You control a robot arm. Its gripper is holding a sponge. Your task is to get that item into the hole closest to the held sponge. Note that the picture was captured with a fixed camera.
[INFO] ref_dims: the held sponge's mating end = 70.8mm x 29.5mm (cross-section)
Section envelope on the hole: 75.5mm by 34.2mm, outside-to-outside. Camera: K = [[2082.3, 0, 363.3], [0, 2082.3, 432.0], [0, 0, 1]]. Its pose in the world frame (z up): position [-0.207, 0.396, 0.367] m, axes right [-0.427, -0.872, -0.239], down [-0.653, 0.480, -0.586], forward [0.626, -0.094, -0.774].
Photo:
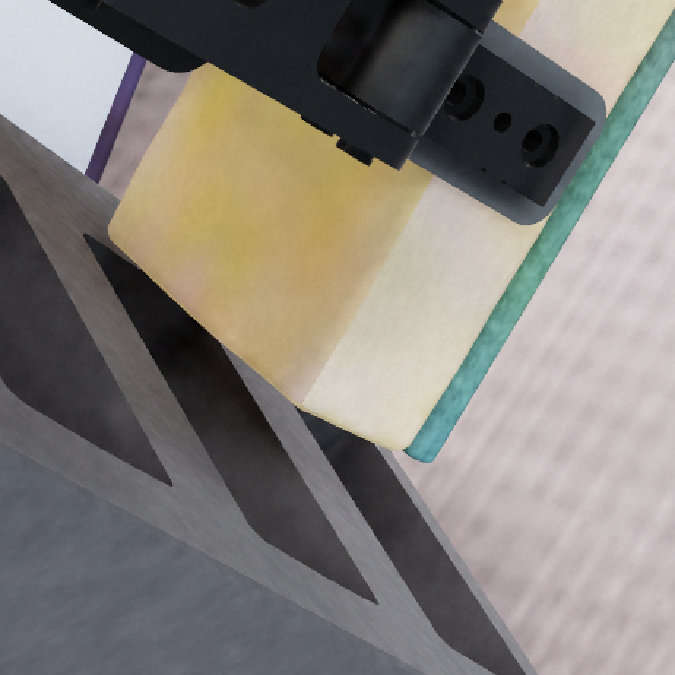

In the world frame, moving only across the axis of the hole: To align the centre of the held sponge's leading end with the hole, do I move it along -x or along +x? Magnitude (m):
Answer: 0.005 m -x
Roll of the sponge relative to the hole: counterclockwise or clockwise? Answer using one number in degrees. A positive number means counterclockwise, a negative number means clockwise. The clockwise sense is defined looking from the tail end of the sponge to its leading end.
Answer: -5.6
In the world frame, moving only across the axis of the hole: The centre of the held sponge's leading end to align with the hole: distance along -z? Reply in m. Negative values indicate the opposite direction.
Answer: 0.001
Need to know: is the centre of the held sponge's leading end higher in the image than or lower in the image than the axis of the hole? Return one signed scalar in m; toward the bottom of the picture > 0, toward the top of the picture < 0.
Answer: -0.004
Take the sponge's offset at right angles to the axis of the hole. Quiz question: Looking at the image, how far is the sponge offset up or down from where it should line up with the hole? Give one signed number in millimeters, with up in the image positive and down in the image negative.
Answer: +4 mm
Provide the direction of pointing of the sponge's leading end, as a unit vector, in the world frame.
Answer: [-0.23, 0.83, -0.50]
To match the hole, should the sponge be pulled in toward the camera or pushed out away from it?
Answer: Pulled in
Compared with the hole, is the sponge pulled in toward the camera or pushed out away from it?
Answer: Pushed out
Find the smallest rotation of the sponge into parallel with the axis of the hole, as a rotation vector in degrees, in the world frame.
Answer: [10, -5, -13]
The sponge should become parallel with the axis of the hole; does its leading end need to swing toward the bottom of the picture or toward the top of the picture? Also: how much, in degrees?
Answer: 16.5° up
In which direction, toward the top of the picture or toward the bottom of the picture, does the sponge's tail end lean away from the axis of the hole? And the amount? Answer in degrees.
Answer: 16.5° up
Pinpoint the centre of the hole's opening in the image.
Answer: [225, 411]
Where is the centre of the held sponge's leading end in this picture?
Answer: [254, 347]
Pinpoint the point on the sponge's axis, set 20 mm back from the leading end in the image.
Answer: [316, 239]
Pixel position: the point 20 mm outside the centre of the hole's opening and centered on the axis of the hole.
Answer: [314, 328]
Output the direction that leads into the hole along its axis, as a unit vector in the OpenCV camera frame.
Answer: [-0.72, 0.66, 0.20]
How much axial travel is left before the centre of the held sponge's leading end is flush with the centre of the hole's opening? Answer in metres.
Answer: 0.010 m
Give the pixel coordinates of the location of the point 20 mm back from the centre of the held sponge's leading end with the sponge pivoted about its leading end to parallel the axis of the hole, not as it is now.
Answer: [344, 262]
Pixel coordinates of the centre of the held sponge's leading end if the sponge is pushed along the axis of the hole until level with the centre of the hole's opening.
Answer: [208, 390]
